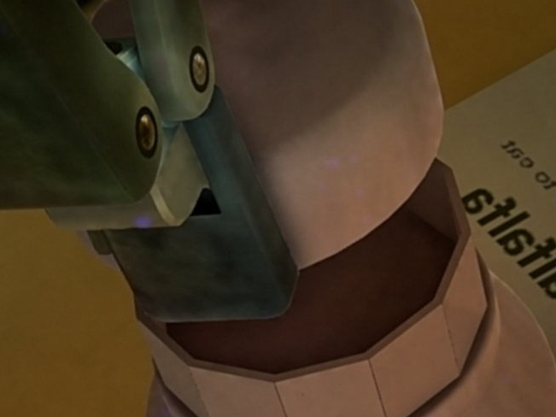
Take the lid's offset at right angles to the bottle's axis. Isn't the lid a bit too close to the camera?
No
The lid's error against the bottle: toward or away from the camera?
Away
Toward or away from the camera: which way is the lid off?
Away from the camera
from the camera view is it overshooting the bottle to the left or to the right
to the left
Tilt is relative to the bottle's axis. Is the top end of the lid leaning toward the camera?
No
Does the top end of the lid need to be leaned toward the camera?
Yes
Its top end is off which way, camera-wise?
Away from the camera.
